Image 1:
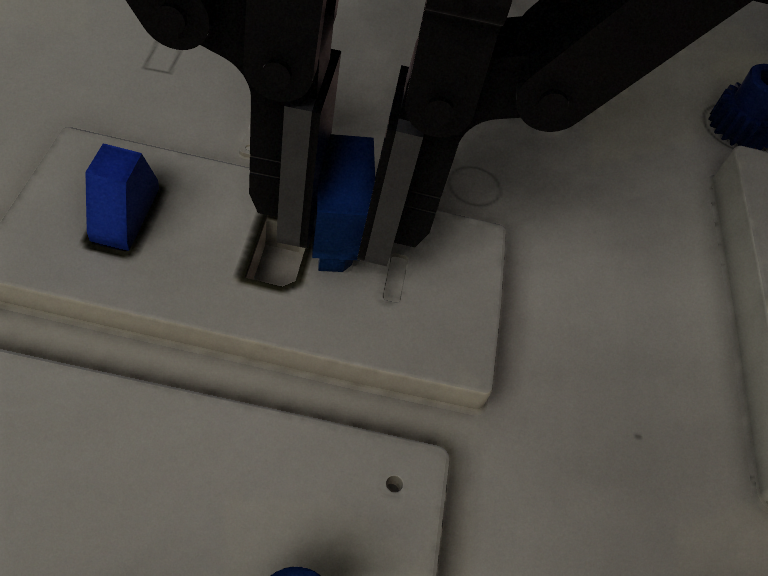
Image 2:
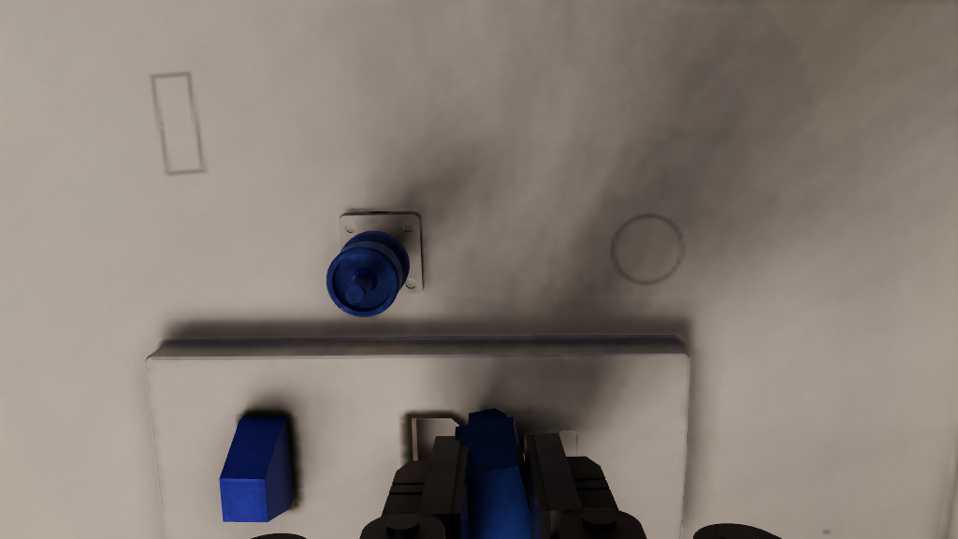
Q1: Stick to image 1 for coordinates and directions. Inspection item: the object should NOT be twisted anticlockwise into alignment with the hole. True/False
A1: True
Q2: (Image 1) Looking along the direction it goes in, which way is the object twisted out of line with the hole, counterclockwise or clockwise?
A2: It's twisted 12° counterclockwise out of line.
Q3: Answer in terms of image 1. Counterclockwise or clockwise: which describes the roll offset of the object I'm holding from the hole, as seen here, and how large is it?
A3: Counterclockwise, 12°.
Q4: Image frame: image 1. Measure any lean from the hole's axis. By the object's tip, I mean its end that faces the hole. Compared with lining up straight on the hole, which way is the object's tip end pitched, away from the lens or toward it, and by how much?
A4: Away from the lens, 6°
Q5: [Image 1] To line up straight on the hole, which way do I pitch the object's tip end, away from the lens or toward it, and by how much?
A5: Toward the lens, 6°
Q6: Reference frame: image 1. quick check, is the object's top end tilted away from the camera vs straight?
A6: no
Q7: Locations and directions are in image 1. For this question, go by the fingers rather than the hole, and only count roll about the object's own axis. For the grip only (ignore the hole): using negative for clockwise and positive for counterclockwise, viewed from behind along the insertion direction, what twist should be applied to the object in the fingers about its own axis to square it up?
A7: -11°
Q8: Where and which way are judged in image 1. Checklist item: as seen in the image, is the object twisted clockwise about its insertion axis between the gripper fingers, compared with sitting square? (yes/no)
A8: No
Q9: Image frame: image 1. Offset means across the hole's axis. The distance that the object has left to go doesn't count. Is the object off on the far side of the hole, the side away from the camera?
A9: Yes
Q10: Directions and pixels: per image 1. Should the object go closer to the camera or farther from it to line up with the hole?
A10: Closer
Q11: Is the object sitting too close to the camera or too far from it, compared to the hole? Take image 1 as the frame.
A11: Too far
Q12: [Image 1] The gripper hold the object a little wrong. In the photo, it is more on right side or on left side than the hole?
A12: Right side
